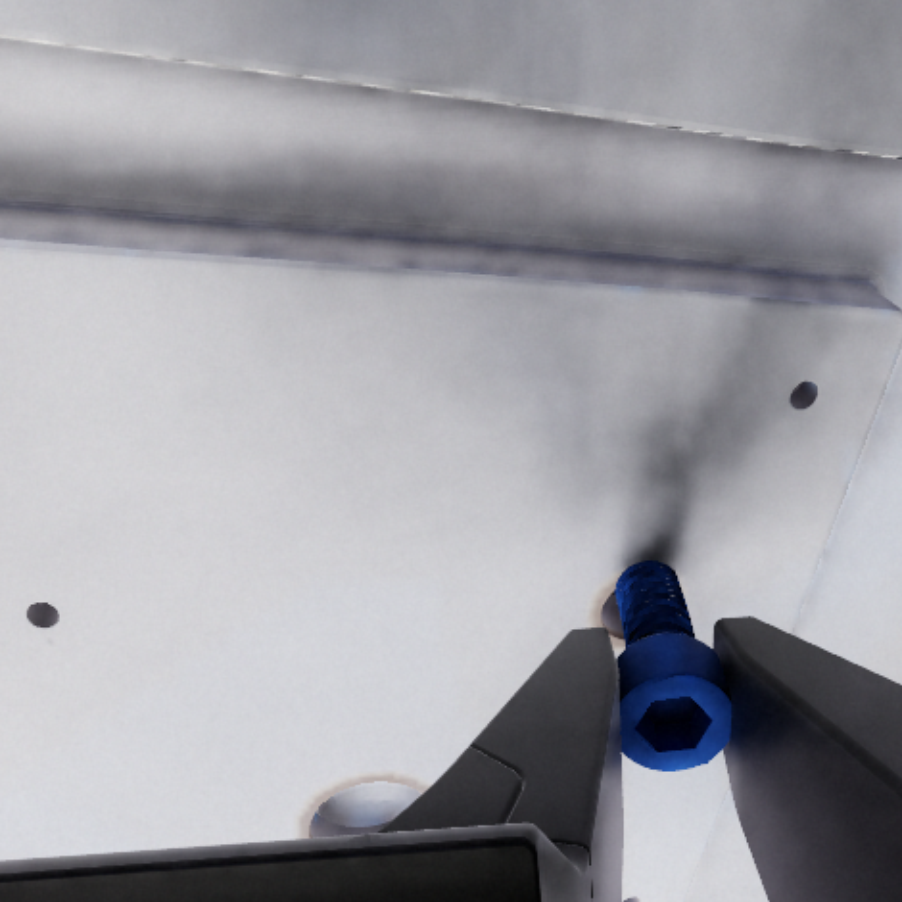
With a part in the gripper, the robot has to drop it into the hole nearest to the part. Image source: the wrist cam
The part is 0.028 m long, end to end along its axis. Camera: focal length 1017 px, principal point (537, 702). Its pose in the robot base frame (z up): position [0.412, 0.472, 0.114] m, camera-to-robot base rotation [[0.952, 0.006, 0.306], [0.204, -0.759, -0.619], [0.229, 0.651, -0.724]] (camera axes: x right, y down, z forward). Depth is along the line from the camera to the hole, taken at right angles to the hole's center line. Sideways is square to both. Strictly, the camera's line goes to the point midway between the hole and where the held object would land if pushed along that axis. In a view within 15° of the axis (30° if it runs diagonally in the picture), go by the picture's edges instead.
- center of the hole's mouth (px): (635, 610)
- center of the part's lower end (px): (647, 586)
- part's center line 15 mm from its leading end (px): (660, 653)
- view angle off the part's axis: 30 degrees
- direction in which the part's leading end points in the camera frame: [-0.01, -0.59, 0.81]
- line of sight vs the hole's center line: 41 degrees
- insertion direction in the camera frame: [-0.23, -0.65, 0.72]
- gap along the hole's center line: 2.2 mm
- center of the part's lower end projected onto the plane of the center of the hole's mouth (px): (641, 577)
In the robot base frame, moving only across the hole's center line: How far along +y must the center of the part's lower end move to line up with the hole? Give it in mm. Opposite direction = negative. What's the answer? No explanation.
-5.1
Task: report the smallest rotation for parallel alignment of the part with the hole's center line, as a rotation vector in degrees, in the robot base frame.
[3, 14, 0]
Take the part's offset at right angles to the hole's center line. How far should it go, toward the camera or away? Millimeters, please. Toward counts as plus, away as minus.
-4.4 mm
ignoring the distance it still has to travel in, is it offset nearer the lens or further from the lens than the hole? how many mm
nearer the lens, 4.4 mm
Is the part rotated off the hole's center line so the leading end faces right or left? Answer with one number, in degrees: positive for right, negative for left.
9
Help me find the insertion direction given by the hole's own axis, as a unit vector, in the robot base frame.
[0.00, 0.00, -1.00]
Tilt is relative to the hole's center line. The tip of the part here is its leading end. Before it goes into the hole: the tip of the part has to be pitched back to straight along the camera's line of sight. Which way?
Toward the lens
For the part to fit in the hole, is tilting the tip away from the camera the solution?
No
